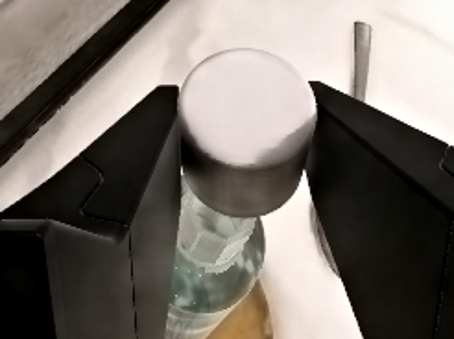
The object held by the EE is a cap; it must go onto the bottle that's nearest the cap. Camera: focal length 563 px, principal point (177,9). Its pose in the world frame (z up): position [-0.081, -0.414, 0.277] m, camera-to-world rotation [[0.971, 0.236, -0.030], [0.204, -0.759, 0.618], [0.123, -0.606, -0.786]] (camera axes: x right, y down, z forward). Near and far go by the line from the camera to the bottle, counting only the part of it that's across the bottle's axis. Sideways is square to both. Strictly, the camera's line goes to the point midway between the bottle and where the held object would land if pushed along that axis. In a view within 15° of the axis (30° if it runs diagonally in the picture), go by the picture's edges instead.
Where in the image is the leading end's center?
(241,158)
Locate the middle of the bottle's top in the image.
(223,206)
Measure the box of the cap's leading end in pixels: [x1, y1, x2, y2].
[180, 104, 302, 219]
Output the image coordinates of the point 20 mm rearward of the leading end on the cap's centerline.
(246,105)
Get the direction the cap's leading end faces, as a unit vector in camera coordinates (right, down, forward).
[0.05, 0.63, 0.77]
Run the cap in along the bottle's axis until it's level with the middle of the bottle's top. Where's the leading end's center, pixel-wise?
(210,216)
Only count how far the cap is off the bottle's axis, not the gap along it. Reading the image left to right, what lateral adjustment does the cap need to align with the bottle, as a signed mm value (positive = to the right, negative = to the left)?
+1.5 mm
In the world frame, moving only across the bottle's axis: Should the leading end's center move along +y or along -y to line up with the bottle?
+y
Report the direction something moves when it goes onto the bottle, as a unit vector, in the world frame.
[0.00, 0.00, -1.00]
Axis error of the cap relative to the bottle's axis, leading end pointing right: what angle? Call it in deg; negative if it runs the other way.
9
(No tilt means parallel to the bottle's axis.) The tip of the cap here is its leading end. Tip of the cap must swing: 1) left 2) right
1
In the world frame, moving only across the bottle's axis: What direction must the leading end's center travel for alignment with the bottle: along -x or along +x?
+x
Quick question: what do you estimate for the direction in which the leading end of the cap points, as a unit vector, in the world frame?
[0.17, 0.01, -0.99]
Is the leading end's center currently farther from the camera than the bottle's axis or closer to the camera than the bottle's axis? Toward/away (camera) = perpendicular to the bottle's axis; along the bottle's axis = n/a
Closer
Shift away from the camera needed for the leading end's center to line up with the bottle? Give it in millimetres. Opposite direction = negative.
3.7
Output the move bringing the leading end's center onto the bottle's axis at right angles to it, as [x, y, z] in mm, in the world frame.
[2.7, 3.0, 0.0]
